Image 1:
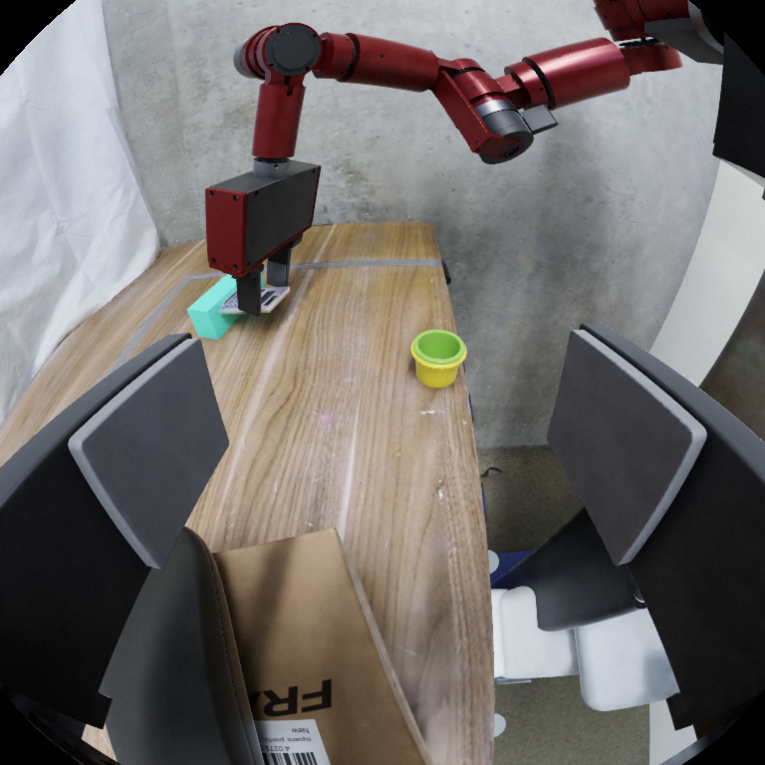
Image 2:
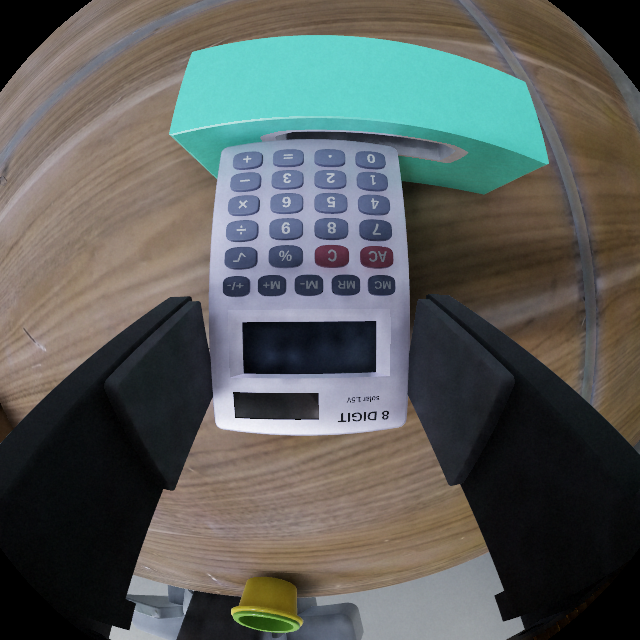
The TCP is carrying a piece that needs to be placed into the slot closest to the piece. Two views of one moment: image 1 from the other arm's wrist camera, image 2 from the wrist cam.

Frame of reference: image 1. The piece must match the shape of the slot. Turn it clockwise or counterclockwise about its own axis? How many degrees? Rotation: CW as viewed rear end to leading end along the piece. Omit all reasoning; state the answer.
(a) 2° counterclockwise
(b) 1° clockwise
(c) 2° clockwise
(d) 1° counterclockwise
a

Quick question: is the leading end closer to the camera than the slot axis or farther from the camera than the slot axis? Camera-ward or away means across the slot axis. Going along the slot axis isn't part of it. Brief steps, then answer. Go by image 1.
Image 1: leading end at (229,302), slot at (237,295)
Image 2: leading end at (309,143), slot at (368,143)
Let g be the gap along the axis, d the offset away from image 1's camera, and s the offset downward in image 1
s ≈ 10.3 mm
In image 1 it looks -8.9 mm out along the axis: 0.77 g + 0.64 d - 0.01 s = -8.9
In image 2 it looks -18.4 mm across the axis (right is positive): 0.69 d - 0.72 s = -18.4
Solving: g = 1.8 mm, d = -15.9 mm
Answer: closer

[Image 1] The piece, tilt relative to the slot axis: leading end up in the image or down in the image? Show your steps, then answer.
Leading end at (229,302)
50 mm back along its center line: (257,300)
If it were straight, that would be at (258,304)
The difference has a component of 4.6 px up in the image
At about 0.78 px/mm, that's 4.6 / 0.78 = 5.9 mm
Its rear end leans asin(5.9 / 50) = 7° that way, so its leading end points down in the image
Answer: down

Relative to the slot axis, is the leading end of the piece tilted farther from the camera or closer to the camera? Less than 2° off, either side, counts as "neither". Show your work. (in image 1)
If it were straight, the piece would be seen about 49° from end-on
It's seen about 46° from end-on
Its rear end leans 49 - 46 = 3° closer to the camera, so its leading end points farther from the camera
Answer: farther
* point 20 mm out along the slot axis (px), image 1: (248,295)
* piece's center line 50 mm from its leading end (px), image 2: (309,300)
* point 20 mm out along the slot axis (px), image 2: (370,198)
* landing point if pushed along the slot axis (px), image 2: (309,139)
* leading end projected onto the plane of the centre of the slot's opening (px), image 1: (229,301)

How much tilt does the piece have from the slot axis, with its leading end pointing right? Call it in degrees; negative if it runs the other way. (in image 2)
-1
